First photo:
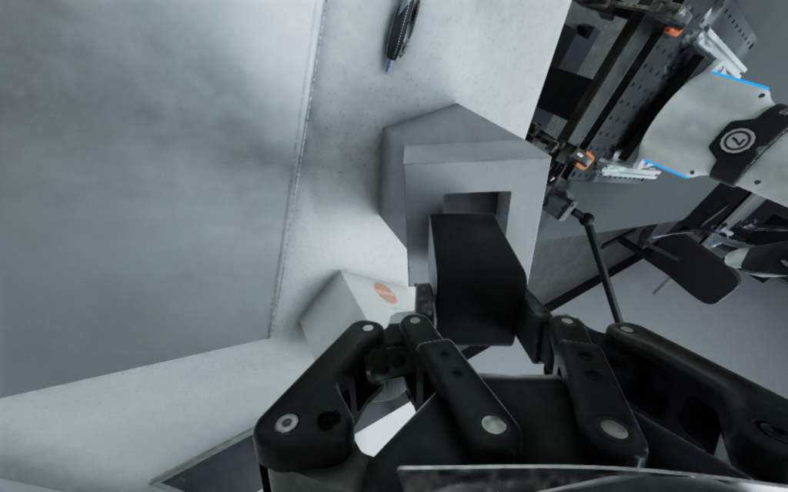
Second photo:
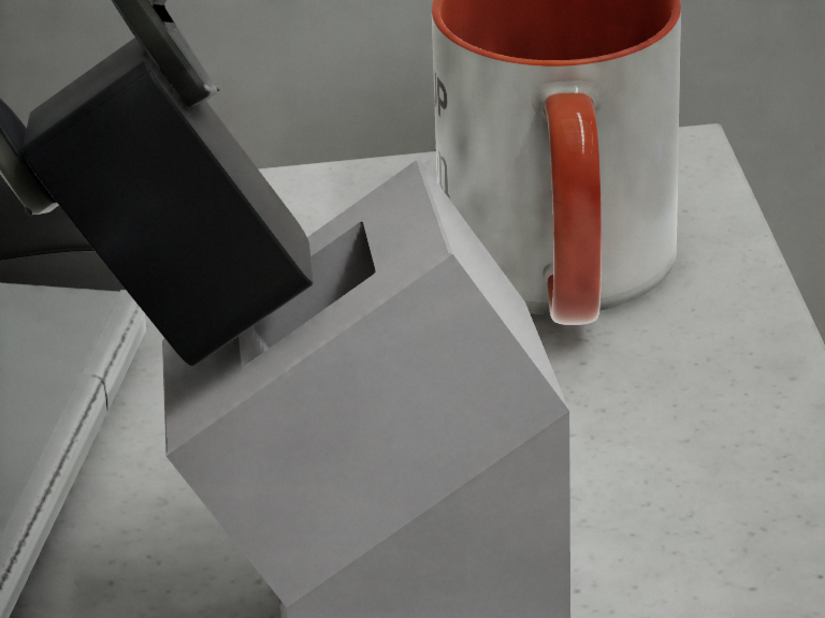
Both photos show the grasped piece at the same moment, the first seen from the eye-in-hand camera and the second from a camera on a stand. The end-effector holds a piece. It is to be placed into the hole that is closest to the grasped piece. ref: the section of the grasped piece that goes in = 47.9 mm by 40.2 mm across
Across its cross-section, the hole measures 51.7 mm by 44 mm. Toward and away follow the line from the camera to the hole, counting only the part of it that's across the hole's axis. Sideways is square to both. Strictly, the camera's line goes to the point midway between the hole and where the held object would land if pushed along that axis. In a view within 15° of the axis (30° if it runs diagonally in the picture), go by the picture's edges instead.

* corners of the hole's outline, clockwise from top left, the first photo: (443, 193), (511, 190), (502, 258), (442, 259)
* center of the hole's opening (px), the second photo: (303, 291)

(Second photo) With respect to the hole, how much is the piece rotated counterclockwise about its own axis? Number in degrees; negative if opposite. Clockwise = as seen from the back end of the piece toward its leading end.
-2

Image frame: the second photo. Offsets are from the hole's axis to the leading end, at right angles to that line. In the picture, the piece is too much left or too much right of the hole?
Too much left

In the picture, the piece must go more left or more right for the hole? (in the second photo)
More right
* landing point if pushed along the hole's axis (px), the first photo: (456, 236)
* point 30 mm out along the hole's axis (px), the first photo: (483, 249)
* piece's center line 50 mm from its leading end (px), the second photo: (141, 161)
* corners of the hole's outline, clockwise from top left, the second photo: (235, 310), (362, 220), (376, 272), (241, 367)
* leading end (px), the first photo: (457, 241)

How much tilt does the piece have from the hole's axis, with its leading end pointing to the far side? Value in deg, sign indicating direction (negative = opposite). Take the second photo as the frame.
0

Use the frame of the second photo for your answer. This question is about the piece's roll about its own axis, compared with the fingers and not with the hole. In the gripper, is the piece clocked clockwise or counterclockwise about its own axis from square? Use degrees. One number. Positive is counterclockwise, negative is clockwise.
0
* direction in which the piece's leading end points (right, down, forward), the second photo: [0.58, 0.76, 0.29]
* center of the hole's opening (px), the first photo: (474, 227)

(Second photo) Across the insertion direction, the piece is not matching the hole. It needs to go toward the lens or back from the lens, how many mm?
Back from the lens, 4.8 mm.

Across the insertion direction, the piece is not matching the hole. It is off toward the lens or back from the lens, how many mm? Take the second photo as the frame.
Toward the lens, 4.8 mm.
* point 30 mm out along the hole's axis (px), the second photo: (238, 206)
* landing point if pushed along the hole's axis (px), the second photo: (268, 324)
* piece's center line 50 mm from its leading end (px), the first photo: (468, 285)
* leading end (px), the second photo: (253, 305)

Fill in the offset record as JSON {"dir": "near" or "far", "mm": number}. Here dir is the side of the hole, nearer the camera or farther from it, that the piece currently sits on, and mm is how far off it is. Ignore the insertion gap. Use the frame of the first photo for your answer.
{"dir": "far", "mm": 2.4}

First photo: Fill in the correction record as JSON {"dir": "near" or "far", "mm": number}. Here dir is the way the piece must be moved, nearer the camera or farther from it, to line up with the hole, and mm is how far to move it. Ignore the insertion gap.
{"dir": "near", "mm": 2.4}
